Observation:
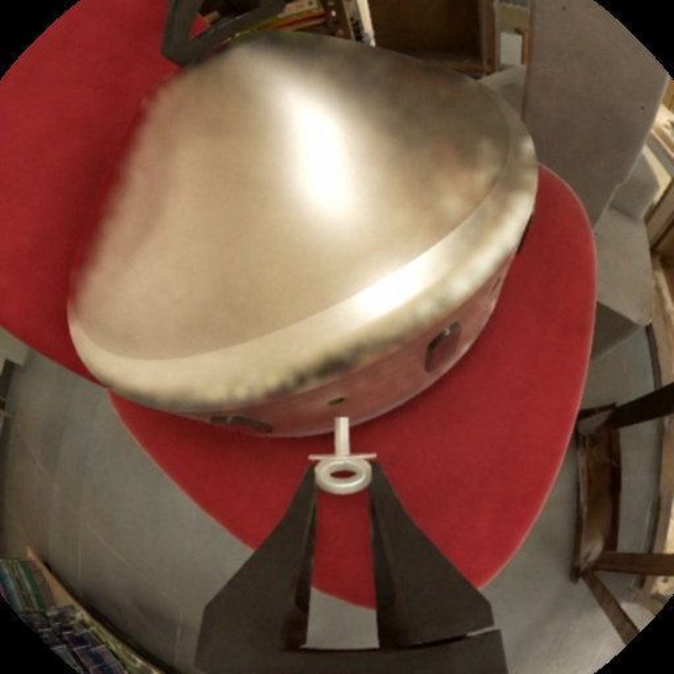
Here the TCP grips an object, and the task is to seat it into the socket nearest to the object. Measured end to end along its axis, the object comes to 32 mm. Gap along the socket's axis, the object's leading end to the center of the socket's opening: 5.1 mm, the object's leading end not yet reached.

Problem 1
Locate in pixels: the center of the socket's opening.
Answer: x=336, y=402
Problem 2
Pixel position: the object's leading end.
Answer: x=341, y=417
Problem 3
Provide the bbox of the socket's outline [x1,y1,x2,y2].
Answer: [329, 398, 344, 405]
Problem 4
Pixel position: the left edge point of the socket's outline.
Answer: x=329, y=404
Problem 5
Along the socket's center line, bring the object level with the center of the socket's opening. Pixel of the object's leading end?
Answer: x=337, y=406
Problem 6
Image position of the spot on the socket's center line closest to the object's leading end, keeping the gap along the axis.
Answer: x=340, y=414
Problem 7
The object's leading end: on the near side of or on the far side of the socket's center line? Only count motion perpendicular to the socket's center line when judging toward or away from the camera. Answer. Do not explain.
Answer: Far side
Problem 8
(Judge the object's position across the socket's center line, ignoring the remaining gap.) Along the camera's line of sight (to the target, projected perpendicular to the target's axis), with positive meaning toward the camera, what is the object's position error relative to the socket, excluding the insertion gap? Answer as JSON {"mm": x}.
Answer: {"mm": -7.7}
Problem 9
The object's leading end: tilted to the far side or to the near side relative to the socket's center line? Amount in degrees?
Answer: Near side, 5°
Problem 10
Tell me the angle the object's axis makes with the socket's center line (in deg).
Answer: 17°
